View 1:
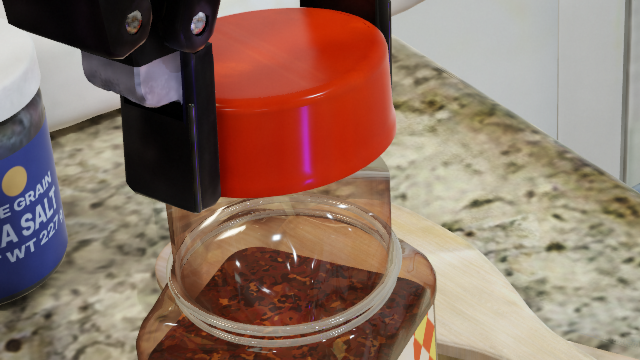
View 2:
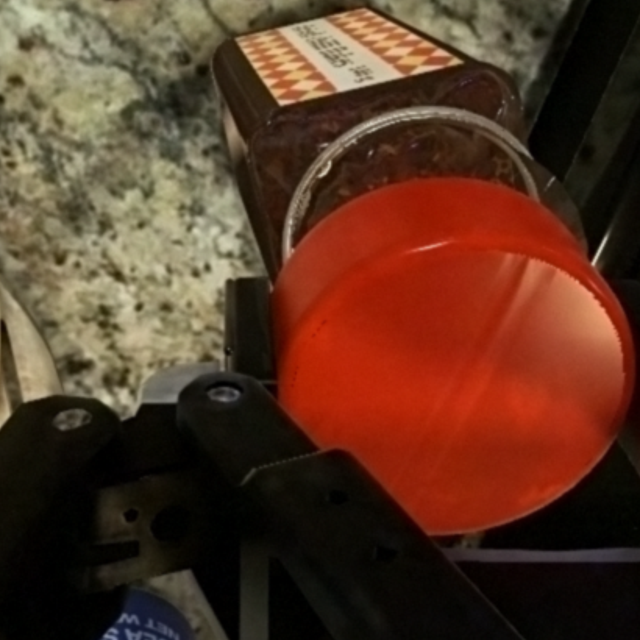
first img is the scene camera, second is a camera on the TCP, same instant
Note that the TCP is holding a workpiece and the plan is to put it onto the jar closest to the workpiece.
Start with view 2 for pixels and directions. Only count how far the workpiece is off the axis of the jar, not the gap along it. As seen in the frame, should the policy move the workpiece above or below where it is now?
Above

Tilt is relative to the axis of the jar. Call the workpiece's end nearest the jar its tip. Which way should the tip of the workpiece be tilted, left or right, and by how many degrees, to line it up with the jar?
Left, 4.9 degrees

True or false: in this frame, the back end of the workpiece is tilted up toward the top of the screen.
False

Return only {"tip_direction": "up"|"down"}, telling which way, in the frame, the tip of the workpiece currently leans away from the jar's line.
{"tip_direction": "up"}

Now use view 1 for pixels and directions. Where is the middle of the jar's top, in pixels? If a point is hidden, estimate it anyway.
(277, 184)

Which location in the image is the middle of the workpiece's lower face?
(272, 141)

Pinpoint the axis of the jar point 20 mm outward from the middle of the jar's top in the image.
(269, 107)

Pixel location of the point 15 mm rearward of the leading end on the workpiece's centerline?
(264, 80)

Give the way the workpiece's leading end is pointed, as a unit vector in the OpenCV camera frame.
[0.10, 0.89, 0.44]

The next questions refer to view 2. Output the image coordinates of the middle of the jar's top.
(452, 281)

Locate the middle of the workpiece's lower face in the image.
(428, 325)

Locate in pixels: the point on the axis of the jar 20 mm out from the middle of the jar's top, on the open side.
(491, 329)

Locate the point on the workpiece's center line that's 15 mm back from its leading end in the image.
(446, 374)

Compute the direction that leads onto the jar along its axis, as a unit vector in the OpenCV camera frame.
[-0.12, -0.32, 0.94]

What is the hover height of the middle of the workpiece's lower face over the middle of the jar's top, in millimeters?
6

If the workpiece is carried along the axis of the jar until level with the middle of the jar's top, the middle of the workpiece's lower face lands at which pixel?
(418, 310)

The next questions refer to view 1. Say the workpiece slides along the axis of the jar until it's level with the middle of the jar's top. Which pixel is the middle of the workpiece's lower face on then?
(274, 165)

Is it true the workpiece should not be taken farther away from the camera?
Yes

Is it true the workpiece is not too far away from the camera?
No
